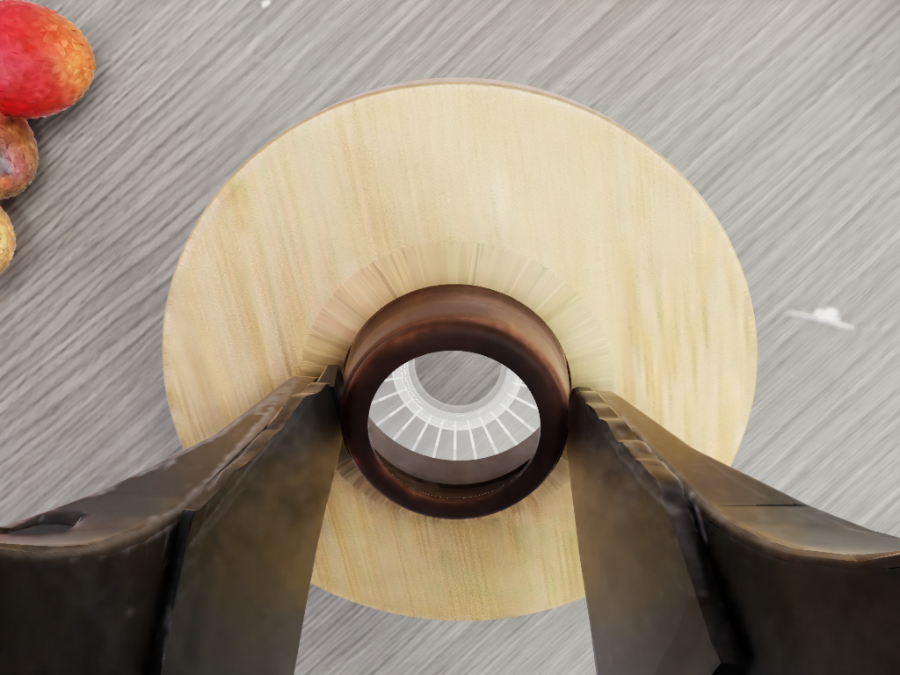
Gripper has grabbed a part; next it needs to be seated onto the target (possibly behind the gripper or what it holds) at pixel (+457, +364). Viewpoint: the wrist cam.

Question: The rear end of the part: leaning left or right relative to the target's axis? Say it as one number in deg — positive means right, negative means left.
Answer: -0.8
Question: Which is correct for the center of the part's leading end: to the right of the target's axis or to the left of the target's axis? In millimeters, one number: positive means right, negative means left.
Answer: 0.2
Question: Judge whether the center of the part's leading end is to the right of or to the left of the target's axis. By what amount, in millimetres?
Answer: 0.2 mm right
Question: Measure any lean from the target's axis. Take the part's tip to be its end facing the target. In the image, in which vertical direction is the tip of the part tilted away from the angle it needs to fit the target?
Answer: Up
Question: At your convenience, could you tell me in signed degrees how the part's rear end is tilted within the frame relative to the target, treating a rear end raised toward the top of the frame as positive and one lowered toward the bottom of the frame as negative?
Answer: -22.4°
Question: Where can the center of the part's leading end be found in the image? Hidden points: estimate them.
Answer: (457, 367)
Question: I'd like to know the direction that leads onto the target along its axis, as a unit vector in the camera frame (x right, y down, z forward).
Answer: [0.02, -0.01, 1.00]
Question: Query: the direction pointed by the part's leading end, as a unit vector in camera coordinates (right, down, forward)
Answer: [0.03, -0.39, 0.92]
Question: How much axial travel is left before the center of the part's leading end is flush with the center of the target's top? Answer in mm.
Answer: Hard to tell from nearly end-on: probably 21 to 40 mm. A look from the side would help.
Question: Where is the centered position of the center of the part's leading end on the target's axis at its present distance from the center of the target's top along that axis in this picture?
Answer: (456, 368)
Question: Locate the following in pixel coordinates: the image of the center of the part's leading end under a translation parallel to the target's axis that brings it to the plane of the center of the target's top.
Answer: (458, 363)
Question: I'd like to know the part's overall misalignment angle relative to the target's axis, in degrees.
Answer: 22.4
